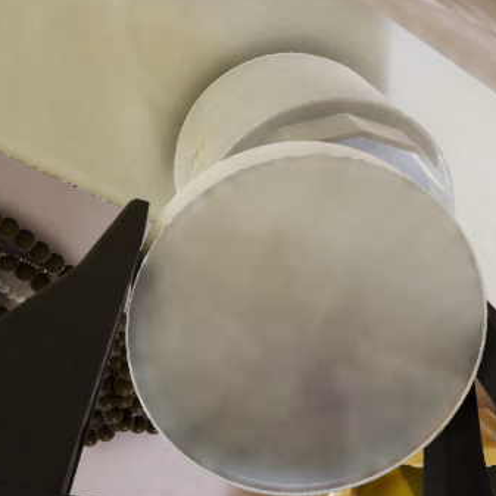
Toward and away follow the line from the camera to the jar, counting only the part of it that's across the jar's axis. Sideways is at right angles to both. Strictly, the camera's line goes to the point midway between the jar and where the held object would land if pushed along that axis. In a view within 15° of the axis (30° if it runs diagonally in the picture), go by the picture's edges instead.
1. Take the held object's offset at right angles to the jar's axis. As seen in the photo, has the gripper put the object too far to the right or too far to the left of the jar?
It has put it too far to the left.
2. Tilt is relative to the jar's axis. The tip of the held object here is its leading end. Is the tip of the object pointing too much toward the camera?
No
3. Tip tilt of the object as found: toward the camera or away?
As found, the tip is tilted 14.6° away from the camera.
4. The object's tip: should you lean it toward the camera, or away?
toward
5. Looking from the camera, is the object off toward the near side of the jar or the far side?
Near side
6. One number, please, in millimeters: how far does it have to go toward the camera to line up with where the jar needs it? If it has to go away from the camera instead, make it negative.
-11.0 mm
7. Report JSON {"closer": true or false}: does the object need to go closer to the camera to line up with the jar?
{"closer": false}
